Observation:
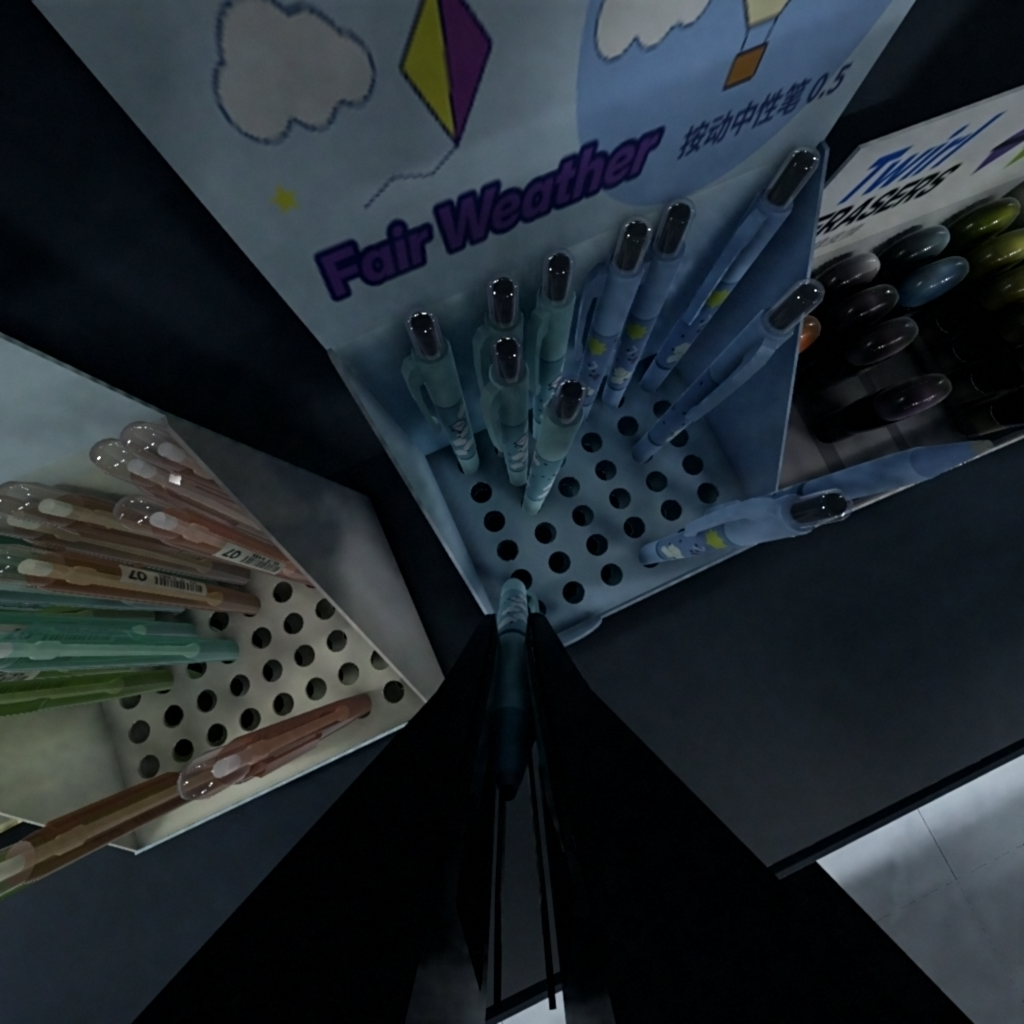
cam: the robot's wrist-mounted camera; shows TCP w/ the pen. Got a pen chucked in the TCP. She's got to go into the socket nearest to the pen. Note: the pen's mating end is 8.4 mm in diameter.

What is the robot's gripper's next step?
Swing the pen's rear end 6° up in the image, pivoting on its leading end. Move the pen 4 mm right and 2 mm up in the image. Then guide it straight in.
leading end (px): (514, 584)
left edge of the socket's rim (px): (510, 580)
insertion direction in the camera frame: [0.02, 0.11, 0.99]
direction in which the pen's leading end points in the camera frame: [0.01, 0.00, 1.00]

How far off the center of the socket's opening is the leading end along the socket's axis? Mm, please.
Can't tell exactly from nearly end-on: about 0 to 18 mm. A side view would help.
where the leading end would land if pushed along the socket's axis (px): (514, 584)
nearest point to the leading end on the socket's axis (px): (521, 580)
